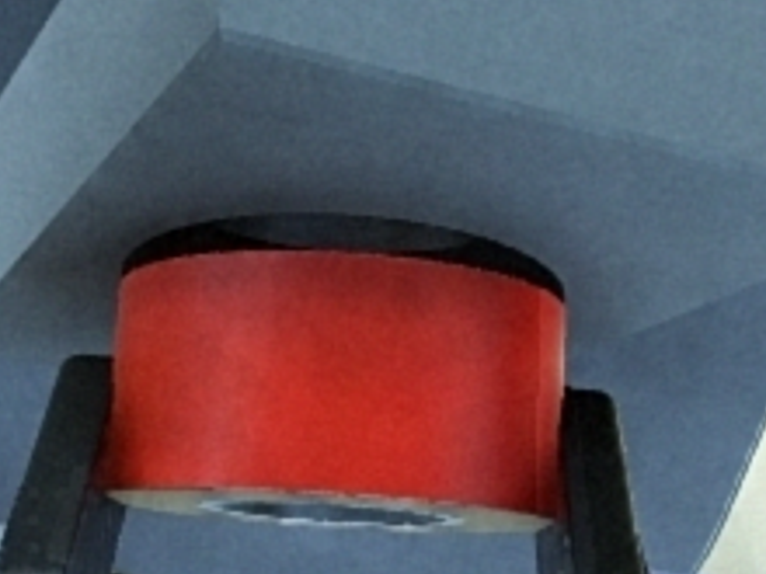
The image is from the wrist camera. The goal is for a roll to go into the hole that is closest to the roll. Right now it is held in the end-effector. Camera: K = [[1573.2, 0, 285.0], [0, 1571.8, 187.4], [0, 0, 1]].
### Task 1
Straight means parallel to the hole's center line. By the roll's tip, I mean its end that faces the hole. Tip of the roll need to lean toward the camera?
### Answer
No
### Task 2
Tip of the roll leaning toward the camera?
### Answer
Yes
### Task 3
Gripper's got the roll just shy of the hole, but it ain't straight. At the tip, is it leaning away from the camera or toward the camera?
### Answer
Toward
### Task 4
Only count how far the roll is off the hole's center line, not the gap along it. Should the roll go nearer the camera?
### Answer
No
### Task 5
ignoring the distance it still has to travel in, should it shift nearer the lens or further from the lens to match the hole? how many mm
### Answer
further from the lens, 5.2 mm
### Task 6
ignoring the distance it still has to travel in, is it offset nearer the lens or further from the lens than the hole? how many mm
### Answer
nearer the lens, 5.2 mm
